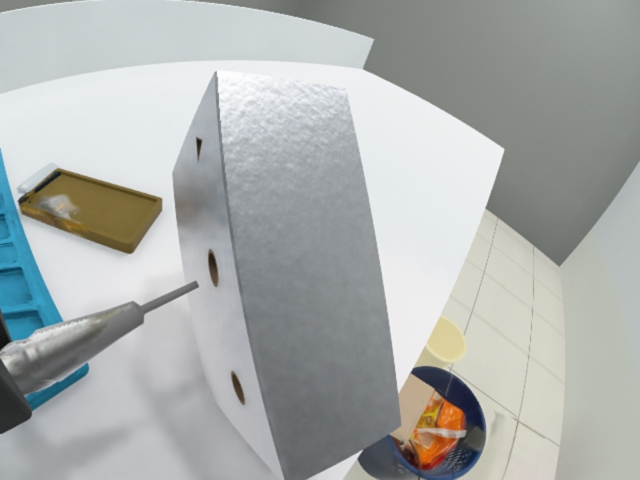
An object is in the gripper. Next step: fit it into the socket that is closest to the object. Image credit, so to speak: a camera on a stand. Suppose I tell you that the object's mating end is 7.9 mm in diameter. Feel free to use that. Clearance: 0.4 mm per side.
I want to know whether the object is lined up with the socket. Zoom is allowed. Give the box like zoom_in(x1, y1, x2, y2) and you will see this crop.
zoom_in(100, 190, 280, 370)
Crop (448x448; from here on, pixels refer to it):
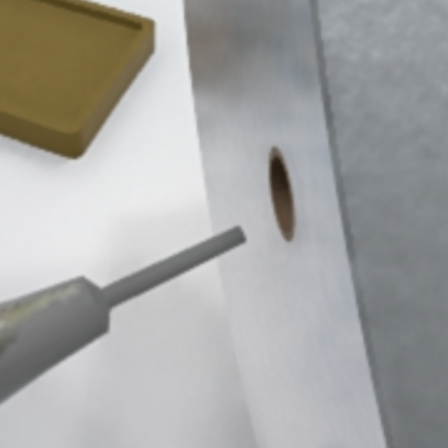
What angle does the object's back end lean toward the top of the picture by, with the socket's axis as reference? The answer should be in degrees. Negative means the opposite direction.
-15
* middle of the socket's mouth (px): x=281, y=194
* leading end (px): x=242, y=233
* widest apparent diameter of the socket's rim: 79 px
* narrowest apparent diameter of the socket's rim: 18 px
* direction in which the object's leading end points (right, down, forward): [0.74, -0.36, 0.57]
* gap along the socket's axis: 4.9 mm
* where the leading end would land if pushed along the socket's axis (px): x=285, y=226
